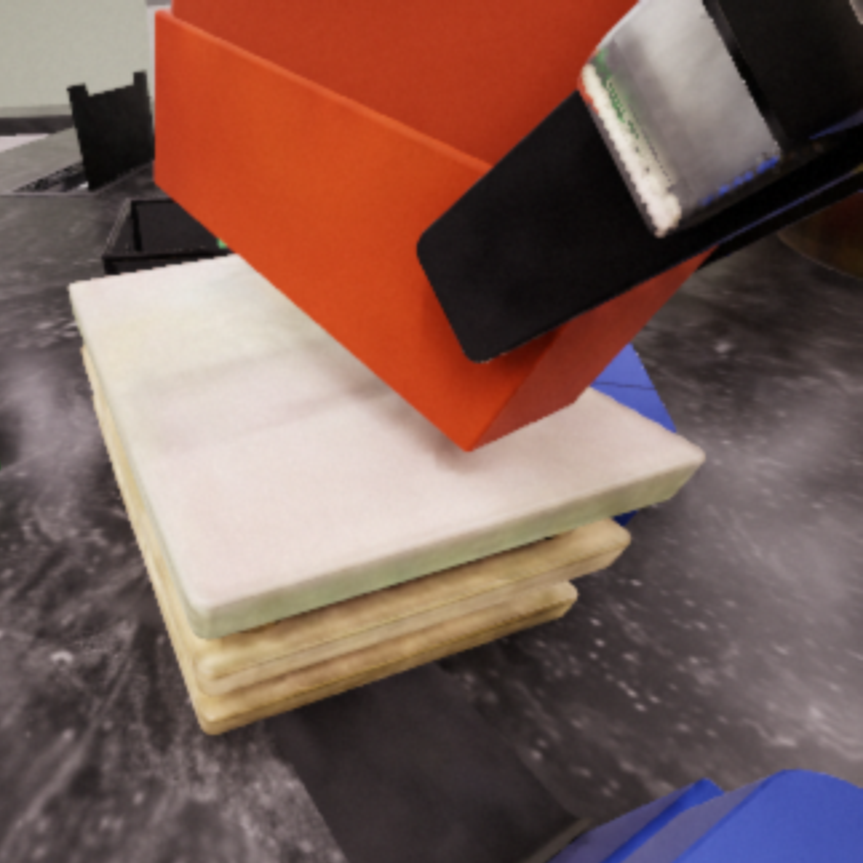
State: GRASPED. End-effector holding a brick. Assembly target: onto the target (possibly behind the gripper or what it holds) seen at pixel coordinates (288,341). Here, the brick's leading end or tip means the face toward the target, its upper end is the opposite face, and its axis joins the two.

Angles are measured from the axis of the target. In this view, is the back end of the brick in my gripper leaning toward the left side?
No
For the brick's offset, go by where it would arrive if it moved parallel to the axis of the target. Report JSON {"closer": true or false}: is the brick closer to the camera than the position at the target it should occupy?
{"closer": true}
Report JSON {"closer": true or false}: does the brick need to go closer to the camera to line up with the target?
{"closer": false}
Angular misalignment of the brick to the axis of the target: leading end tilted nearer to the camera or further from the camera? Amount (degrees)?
8° further
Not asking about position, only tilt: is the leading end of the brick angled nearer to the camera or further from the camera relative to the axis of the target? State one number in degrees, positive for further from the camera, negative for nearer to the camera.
8
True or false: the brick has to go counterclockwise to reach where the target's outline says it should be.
False.
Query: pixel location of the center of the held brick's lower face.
[318, 270]
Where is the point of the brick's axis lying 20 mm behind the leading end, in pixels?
[343, 180]
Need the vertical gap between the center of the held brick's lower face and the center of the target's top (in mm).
21.7
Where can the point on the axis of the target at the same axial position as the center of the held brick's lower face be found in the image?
[295, 262]
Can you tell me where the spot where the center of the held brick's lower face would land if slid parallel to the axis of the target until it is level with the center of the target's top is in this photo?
[308, 350]
